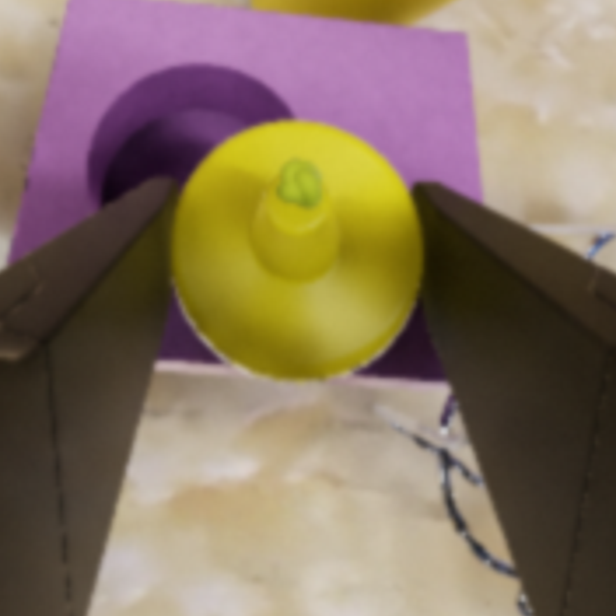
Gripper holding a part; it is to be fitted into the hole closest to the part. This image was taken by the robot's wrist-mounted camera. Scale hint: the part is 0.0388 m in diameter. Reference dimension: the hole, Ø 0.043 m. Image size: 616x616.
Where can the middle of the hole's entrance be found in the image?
(200, 163)

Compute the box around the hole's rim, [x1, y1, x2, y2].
[87, 63, 310, 279]

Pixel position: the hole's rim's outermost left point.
(87, 159)

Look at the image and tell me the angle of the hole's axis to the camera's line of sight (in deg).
18

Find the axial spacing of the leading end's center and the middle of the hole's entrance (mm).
11.0

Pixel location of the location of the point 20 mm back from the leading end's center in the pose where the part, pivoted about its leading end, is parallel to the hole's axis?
(316, 228)

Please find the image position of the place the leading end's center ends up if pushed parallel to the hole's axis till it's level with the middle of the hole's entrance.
(285, 267)

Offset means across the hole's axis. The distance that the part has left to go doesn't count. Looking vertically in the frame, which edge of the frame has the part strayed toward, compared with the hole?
The bottom edge

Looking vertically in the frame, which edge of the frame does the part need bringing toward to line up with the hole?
The top edge

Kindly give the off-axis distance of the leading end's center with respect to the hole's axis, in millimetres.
25.0
